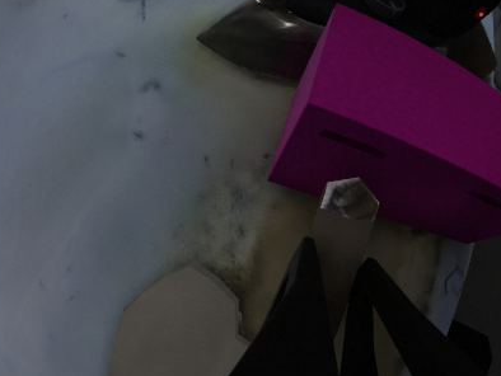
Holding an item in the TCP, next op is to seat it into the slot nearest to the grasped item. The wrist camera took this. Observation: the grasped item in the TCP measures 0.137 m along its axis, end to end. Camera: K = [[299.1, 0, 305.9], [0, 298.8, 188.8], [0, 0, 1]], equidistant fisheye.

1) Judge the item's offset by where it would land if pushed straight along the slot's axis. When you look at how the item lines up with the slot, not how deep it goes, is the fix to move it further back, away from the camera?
No
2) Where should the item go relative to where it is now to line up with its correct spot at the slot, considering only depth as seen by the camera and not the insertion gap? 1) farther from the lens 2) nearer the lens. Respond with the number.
2
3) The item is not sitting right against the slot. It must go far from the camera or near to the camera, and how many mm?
Near to the camera, by 15.8 mm.
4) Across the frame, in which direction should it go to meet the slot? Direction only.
left
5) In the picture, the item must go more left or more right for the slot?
More left
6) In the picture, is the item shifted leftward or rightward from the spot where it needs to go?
It's shifted rightward.
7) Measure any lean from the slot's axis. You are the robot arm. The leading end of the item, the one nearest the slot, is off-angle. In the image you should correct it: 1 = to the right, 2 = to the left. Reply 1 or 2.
2
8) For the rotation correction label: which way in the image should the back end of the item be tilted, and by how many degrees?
Right, 7°
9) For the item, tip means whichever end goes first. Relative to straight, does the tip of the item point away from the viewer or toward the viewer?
toward
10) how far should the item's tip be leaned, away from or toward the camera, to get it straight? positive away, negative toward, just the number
+11°
